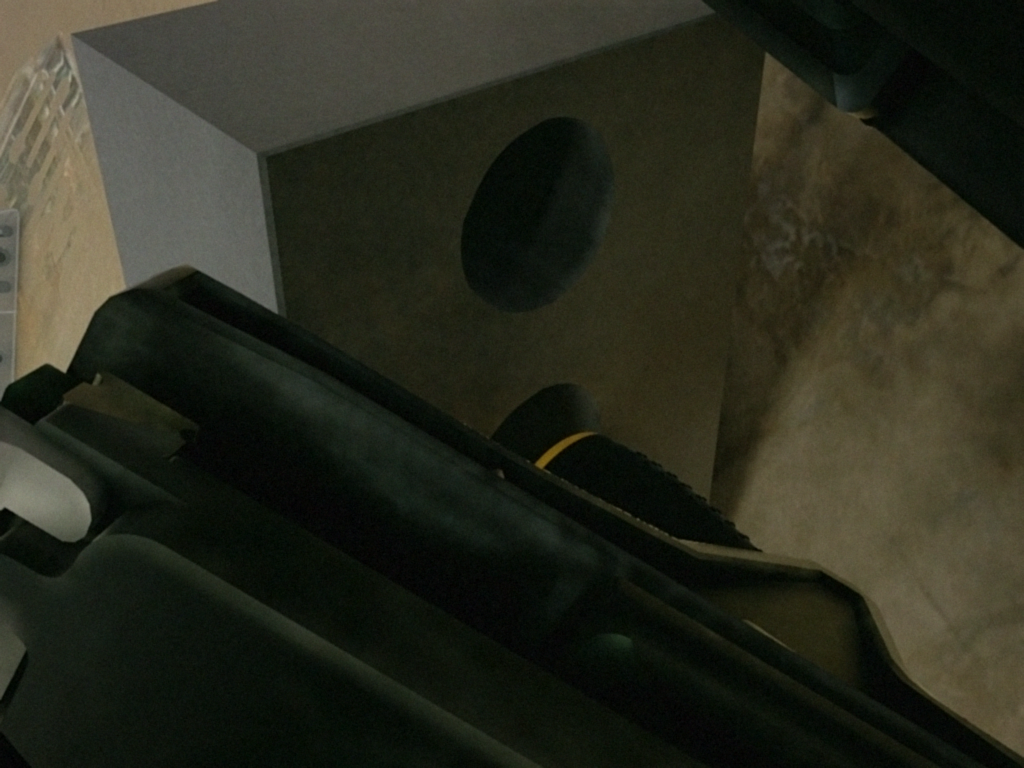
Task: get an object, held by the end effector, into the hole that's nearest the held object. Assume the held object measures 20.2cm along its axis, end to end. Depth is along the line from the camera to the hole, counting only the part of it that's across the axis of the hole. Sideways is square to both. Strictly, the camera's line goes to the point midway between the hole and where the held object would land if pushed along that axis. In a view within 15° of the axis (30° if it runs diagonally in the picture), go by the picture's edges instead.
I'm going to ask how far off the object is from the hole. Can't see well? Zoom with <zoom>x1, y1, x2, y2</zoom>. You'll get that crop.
<zoom>420, 310, 680, 570</zoom>
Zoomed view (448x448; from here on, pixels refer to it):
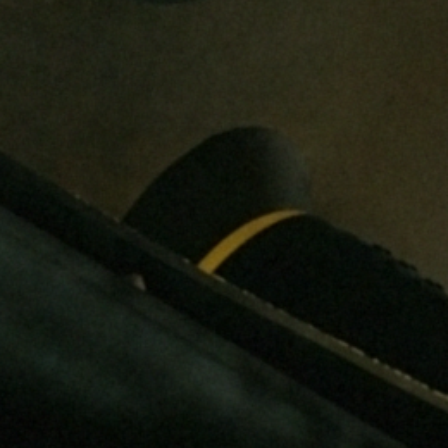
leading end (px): (222, 273)
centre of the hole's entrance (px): (206, 264)
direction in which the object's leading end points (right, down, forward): [-0.64, -0.60, 0.48]
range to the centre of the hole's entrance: 21.1 cm
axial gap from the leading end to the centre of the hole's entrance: 2 mm
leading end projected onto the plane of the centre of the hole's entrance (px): (209, 262)
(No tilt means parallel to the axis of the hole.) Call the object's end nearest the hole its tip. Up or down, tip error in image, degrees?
Up 6.7°
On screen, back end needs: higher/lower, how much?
Higher, 6.7°
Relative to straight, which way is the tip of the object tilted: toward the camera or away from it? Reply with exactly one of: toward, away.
toward
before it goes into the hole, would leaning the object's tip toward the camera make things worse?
yes
